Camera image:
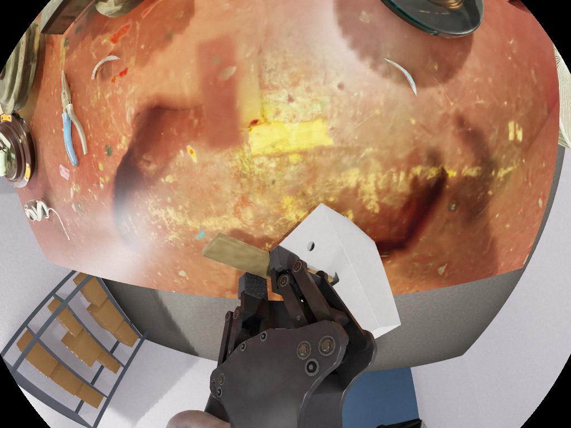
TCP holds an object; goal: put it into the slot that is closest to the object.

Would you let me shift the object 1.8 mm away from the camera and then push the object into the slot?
No. That move goes the wrong way. Swing the object's rear end 3° down in the image, pivoting on its leading end. Twist it 9° counterclockwise, as seen from its rear end. Shift the object 1.8 mm toward the camera. Then guide it straight in.
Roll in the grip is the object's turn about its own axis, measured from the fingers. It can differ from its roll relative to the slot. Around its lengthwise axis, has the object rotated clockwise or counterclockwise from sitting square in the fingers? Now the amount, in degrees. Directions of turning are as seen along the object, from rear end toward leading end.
clockwise, 10°
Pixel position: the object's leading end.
[322, 284]
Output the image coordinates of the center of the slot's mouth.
[325, 285]
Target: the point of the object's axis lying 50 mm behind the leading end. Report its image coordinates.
[273, 268]
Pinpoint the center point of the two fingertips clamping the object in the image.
[267, 263]
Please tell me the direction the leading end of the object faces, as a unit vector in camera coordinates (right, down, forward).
[0.74, 0.41, 0.54]
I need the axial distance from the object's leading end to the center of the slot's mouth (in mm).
1.4 mm
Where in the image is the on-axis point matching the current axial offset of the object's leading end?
[324, 284]
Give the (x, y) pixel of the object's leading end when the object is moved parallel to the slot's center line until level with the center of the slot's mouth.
[323, 284]
